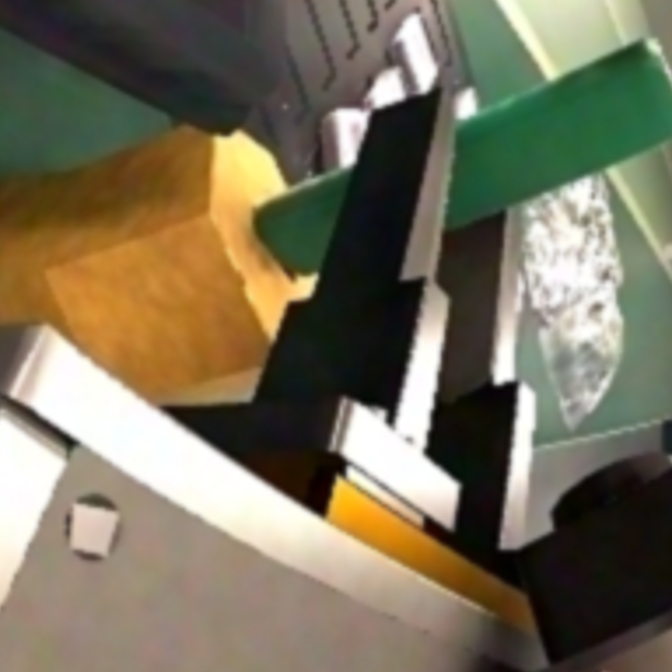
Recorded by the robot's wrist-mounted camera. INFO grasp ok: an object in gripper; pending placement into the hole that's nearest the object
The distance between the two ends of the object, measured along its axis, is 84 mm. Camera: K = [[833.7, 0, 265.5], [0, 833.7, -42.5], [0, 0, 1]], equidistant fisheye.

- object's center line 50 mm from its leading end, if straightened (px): (508, 148)
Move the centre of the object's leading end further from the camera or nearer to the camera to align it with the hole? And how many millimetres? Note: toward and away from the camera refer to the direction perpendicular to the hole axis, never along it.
Can't tell exactly from this view: somewhere between 7 mm further and 18 mm further. I'd look again from closer, or from another side.
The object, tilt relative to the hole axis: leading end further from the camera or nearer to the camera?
further
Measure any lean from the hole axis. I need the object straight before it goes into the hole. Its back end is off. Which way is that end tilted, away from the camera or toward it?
Toward the camera.
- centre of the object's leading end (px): (278, 240)
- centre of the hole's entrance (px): (275, 244)
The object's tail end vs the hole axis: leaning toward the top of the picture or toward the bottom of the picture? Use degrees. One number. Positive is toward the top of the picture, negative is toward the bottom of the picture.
-1
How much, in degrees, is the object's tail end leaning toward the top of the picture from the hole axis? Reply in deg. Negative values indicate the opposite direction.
-1
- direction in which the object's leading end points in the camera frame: [-0.81, 0.43, 0.40]
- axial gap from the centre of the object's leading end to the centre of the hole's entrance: 4 mm
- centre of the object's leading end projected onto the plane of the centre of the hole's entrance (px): (260, 247)
